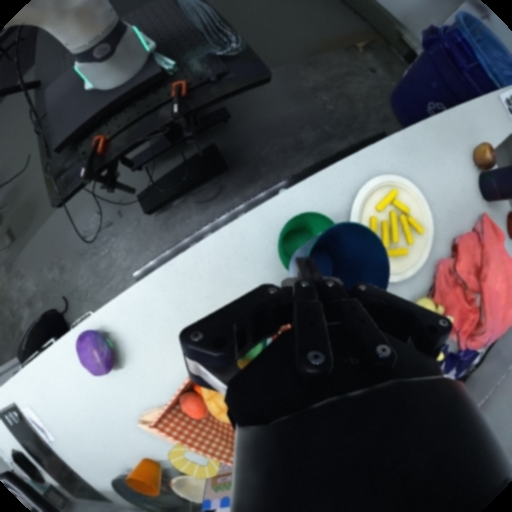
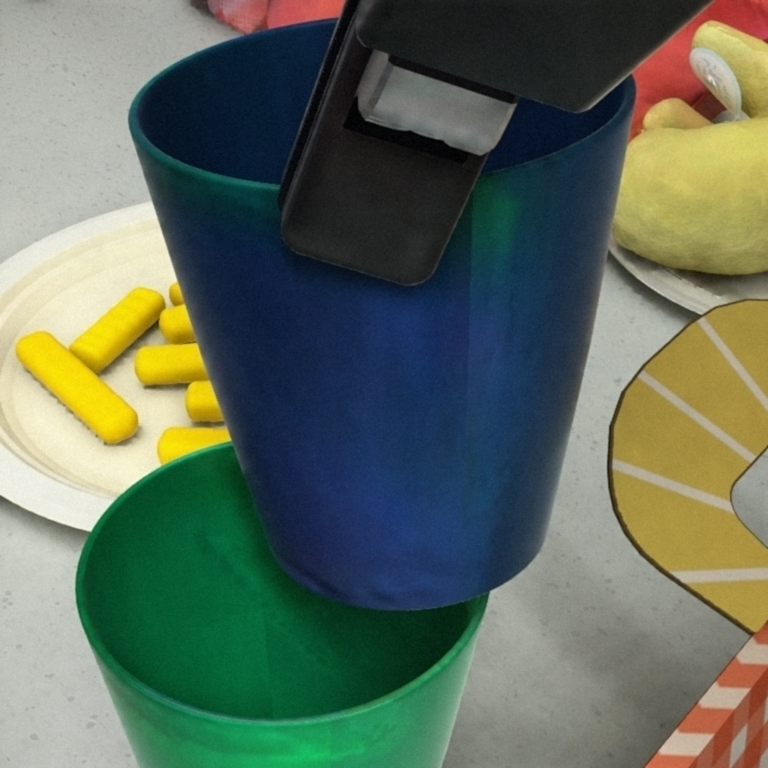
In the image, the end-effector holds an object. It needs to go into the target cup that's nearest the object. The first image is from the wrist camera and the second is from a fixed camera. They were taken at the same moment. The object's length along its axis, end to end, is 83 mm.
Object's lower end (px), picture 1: (311, 268)
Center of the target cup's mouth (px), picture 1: (312, 246)
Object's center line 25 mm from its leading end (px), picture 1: (321, 269)
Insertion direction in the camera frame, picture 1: [-0.03, -0.06, 1.00]
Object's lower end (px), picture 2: (408, 523)
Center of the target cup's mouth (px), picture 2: (284, 563)
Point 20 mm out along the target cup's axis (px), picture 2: (280, 483)
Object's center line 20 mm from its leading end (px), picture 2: (402, 430)
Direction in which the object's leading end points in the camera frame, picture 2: [0.06, 0.86, 0.51]
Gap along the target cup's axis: 14 mm
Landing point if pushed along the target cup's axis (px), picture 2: (407, 579)
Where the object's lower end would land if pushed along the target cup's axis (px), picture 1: (308, 266)

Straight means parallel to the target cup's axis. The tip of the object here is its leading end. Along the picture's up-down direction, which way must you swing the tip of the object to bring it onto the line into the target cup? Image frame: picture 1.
Upward

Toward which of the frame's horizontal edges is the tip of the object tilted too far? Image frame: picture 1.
Toward the bottom edge

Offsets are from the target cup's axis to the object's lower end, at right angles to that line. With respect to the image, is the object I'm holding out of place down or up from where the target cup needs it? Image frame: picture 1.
down

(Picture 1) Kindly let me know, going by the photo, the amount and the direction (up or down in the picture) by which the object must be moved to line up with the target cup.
Up, 24 mm

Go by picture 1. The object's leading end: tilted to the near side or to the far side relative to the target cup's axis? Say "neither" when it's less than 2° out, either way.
Near side

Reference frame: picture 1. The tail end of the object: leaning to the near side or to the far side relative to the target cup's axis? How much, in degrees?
Far side, 6°
